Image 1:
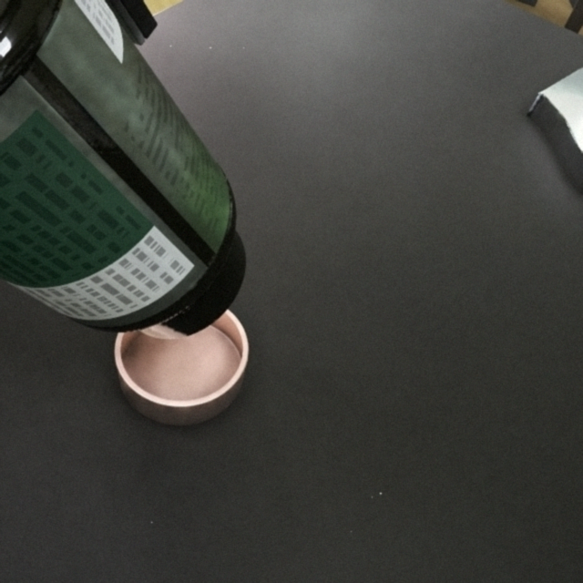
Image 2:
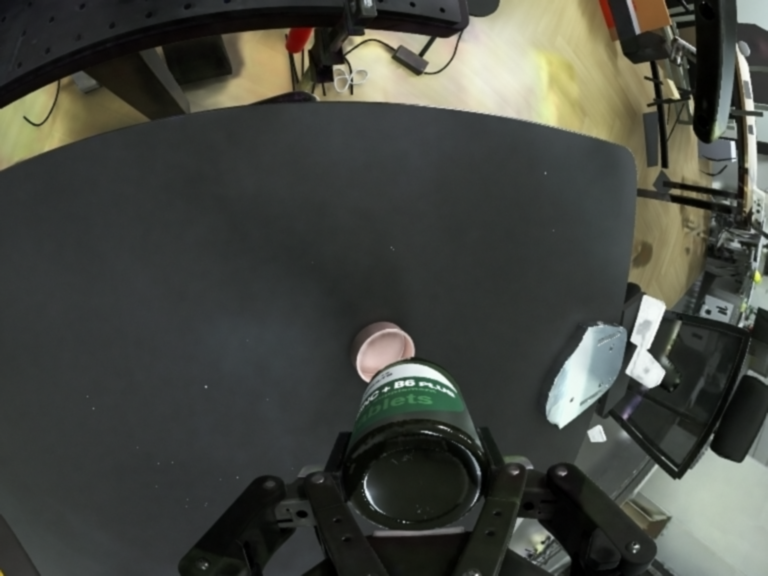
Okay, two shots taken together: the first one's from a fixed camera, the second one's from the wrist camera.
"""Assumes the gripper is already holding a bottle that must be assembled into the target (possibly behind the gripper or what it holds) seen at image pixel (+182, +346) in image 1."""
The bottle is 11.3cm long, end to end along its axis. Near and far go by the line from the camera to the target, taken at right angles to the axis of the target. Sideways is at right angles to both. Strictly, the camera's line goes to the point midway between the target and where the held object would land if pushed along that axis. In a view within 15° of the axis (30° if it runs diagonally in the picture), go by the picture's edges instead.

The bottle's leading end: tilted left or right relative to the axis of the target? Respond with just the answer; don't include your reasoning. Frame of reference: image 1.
Right

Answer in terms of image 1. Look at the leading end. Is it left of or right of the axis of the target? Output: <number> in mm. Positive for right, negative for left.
0

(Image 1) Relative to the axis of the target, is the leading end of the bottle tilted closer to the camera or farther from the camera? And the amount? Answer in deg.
11 deg farther

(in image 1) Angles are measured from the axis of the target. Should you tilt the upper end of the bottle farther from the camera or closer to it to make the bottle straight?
farther
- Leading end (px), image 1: (181, 273)
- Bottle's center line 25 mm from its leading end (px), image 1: (144, 239)
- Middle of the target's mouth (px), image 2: (386, 358)
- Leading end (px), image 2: (411, 387)
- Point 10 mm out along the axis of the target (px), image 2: (391, 363)
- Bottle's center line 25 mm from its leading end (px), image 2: (412, 402)
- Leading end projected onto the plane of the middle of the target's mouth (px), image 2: (386, 358)
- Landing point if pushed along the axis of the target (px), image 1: (181, 347)
